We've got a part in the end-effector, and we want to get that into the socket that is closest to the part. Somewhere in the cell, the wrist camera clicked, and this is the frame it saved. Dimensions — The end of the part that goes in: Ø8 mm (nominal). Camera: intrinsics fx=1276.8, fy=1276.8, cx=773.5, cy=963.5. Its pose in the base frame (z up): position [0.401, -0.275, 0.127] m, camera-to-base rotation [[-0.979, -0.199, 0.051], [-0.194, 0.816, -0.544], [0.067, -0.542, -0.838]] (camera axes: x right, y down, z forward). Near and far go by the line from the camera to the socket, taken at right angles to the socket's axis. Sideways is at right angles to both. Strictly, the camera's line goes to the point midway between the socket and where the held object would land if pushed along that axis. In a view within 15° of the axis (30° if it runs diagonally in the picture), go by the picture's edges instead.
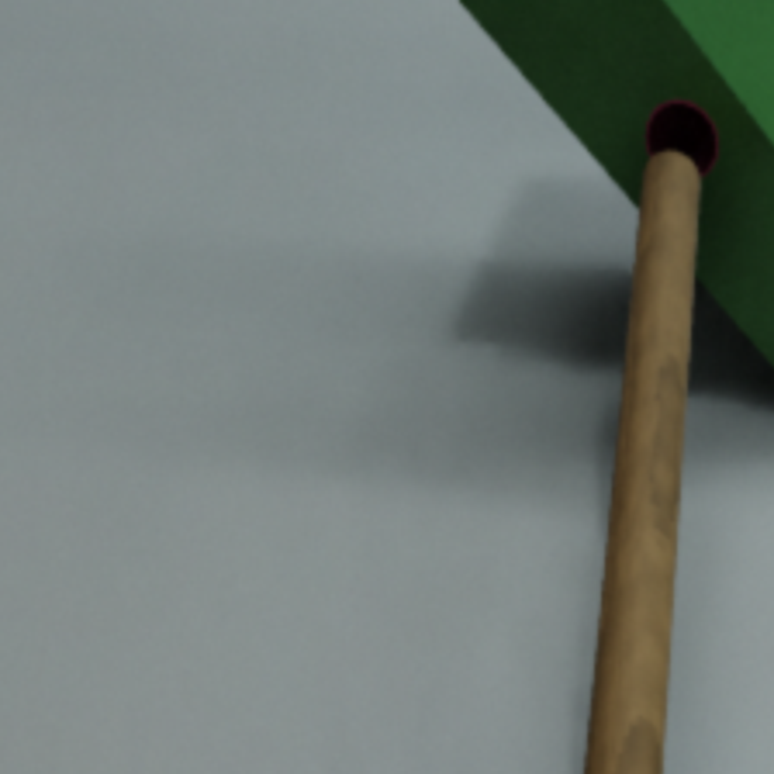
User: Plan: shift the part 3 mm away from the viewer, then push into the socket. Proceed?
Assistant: No. That move goes the wrong way. Swing the part's tail end 8° to the left and 3° toward the viewer, pivoting on its leading end. Move the part 3 mm toward the viewer. Then slide it straight in.

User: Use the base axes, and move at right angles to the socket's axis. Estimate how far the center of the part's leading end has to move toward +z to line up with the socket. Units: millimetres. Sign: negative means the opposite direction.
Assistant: +3

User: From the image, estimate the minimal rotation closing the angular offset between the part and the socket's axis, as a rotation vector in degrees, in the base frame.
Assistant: [5, 0, -7]

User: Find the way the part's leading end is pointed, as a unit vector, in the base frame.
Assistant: [0.19, -0.98, 0.09]

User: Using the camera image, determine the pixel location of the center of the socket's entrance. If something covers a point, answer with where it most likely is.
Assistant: (681, 141)

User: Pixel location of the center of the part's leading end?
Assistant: (672, 175)

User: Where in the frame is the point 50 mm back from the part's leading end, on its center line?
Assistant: (652, 422)

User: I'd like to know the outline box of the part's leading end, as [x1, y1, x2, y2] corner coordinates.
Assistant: [643, 145, 700, 203]

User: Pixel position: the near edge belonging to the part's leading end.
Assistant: (681, 148)

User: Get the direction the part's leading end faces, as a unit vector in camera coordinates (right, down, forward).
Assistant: [0.01, -0.89, 0.46]

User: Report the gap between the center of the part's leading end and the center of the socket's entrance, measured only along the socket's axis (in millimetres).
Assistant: 4 mm

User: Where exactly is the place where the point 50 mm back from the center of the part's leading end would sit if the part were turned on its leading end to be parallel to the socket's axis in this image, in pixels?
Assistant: (599, 383)
